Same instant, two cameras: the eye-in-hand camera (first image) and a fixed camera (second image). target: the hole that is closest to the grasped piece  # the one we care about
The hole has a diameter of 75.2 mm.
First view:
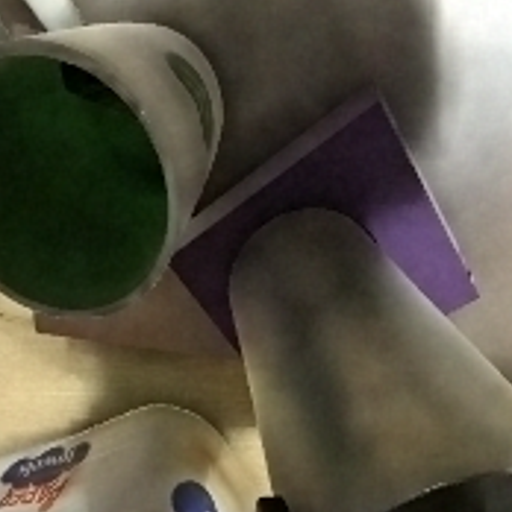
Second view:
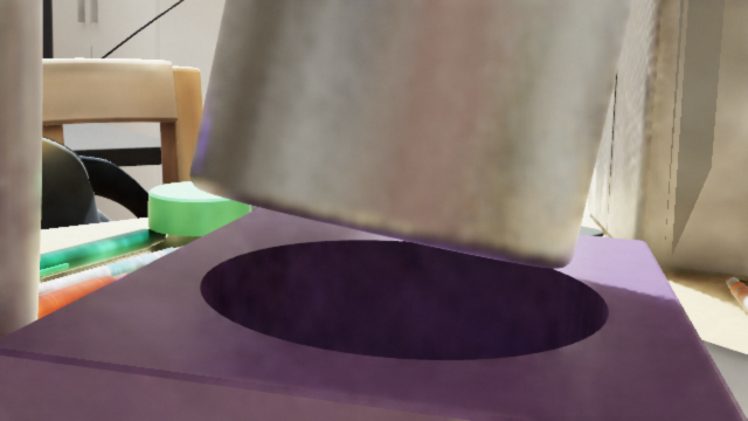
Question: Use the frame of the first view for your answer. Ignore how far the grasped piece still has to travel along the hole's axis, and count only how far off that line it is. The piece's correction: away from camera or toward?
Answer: Away from the camera.
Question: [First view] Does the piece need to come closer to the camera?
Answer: No.
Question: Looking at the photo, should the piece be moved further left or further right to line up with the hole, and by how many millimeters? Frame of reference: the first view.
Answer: Further right, 2.8 mm
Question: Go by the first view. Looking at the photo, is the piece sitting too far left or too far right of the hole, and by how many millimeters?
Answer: Too far left, 2.8 mm
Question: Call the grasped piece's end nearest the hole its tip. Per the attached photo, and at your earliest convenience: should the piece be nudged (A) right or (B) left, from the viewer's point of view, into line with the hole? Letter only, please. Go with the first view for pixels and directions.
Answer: A
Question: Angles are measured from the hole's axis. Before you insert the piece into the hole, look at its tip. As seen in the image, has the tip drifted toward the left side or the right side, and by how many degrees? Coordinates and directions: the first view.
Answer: The left side, 14 degrees
